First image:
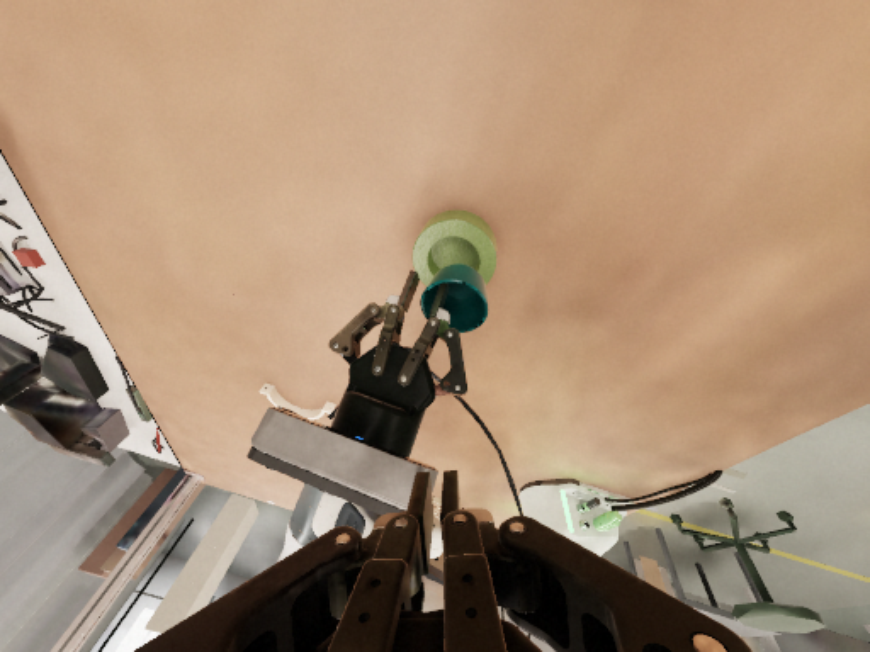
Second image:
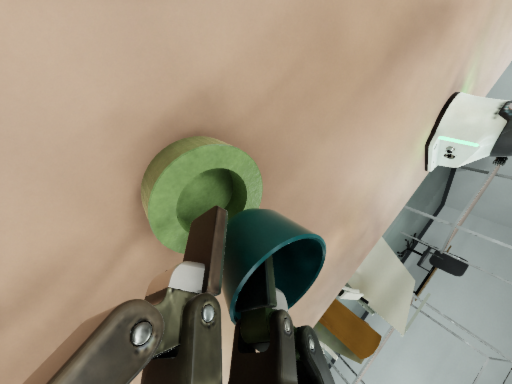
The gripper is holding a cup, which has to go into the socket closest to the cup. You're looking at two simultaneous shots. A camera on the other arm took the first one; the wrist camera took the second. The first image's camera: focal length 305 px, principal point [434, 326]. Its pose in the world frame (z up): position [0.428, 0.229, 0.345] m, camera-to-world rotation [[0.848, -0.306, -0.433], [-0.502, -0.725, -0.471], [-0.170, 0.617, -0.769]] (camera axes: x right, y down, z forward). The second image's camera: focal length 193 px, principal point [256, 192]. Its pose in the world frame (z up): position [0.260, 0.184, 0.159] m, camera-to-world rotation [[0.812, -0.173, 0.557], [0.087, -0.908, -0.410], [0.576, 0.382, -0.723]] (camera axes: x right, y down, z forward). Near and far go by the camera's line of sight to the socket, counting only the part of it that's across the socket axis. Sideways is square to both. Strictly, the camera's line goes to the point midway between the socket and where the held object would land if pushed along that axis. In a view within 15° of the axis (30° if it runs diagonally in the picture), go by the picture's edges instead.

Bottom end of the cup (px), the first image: [460, 281]
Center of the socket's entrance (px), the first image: [453, 262]
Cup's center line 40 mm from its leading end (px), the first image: [454, 305]
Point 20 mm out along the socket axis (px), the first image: [451, 270]
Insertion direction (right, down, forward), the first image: [0.17, -0.62, 0.77]
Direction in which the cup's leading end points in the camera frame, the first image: [0.20, -0.67, 0.71]
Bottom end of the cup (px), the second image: [245, 234]
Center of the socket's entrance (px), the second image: [215, 204]
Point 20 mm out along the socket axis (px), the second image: [227, 216]
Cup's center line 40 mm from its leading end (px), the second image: [279, 277]
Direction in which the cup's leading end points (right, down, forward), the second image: [-0.52, -0.43, 0.74]
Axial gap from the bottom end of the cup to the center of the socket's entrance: 34.1 mm
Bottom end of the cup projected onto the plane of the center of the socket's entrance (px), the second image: [223, 212]
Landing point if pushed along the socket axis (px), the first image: [463, 266]

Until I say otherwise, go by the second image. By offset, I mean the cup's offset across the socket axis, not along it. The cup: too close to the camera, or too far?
Too far

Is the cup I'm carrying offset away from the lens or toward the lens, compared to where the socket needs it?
It's offset away from the lens.

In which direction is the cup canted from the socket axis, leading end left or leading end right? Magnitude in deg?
Right, 5 deg

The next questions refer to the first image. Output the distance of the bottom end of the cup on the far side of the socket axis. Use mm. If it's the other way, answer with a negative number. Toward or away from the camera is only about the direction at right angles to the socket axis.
2.8

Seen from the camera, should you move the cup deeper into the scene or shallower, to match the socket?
Shallower

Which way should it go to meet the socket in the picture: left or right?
Left
